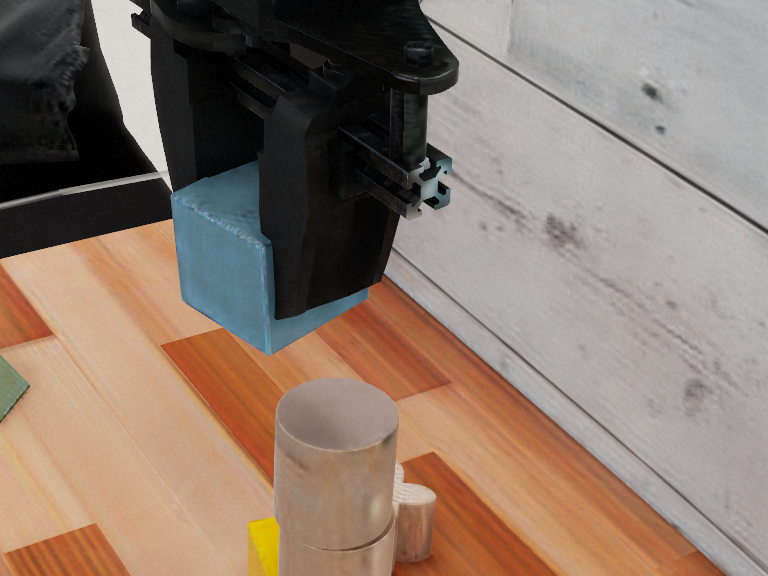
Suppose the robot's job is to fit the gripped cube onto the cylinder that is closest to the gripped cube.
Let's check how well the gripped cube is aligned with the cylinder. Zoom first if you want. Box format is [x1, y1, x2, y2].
[20, 126, 470, 576]
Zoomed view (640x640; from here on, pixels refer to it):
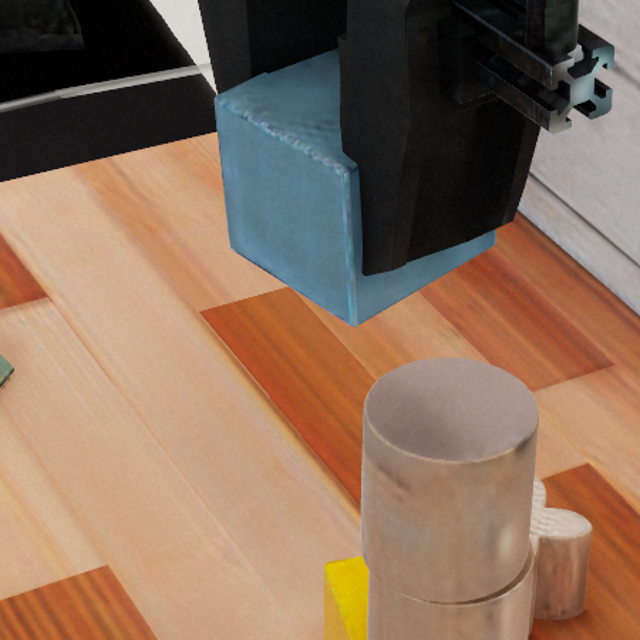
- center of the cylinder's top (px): (451, 406)
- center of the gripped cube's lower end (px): (363, 248)
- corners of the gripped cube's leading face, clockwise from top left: (227, 250), (372, 172), (498, 246), (352, 332)
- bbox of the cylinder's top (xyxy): [363, 355, 538, 461]
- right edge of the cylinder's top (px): (540, 409)
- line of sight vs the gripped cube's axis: 54 deg
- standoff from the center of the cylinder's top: 33.2 mm
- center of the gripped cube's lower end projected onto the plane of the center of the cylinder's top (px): (358, 418)
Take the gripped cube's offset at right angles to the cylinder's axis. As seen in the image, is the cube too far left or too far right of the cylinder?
Too far left
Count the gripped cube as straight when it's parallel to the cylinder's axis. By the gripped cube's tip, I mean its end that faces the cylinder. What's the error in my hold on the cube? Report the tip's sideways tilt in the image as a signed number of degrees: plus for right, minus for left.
3°
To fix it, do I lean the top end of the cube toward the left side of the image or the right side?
Right side
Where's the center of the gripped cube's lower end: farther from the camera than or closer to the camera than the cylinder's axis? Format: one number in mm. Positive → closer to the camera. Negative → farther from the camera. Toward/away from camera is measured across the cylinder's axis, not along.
+4.1
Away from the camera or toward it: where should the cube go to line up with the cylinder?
Away from it
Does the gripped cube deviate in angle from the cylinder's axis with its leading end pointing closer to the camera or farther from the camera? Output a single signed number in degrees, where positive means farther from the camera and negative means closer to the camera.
+3
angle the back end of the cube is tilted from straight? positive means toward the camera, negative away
+3°
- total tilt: 5 deg
